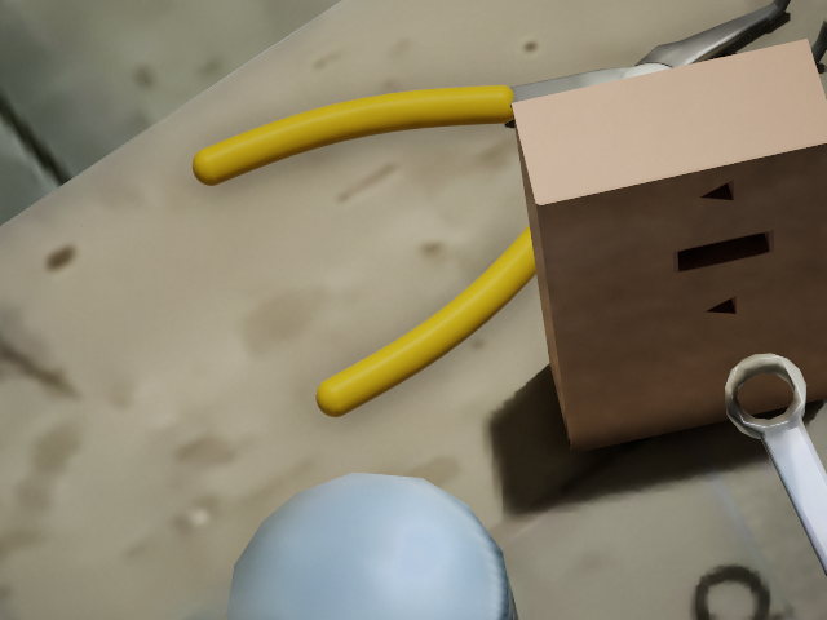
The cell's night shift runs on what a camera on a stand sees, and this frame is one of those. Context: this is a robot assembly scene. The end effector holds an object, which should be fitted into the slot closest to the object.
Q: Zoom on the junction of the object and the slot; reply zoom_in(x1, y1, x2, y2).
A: zoom_in(327, 120, 827, 620)
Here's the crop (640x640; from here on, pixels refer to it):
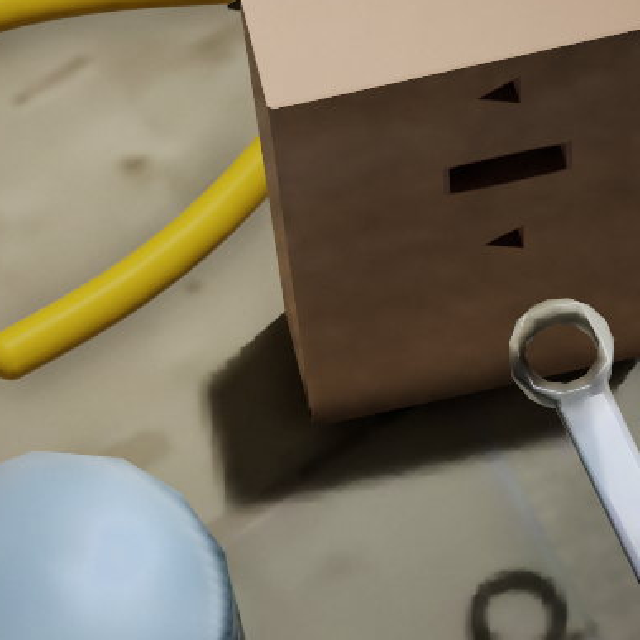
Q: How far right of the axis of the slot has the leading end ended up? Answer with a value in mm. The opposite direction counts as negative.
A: -1.0
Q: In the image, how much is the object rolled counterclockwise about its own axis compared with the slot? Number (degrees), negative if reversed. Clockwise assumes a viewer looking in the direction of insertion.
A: 3
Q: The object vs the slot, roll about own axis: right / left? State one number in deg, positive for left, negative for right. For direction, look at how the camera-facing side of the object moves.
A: 3
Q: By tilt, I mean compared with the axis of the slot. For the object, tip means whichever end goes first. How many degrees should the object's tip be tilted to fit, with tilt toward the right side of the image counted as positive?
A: 9°
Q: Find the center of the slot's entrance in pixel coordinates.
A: [507, 168]
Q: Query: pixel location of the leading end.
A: [540, 308]
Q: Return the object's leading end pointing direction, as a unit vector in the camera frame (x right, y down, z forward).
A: [-0.37, -0.85, 0.37]
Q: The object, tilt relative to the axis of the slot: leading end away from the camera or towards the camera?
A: Towards
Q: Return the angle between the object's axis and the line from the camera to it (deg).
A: 72 deg
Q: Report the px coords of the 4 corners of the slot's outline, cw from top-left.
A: [448, 168], [566, 142], [566, 169], [450, 194]
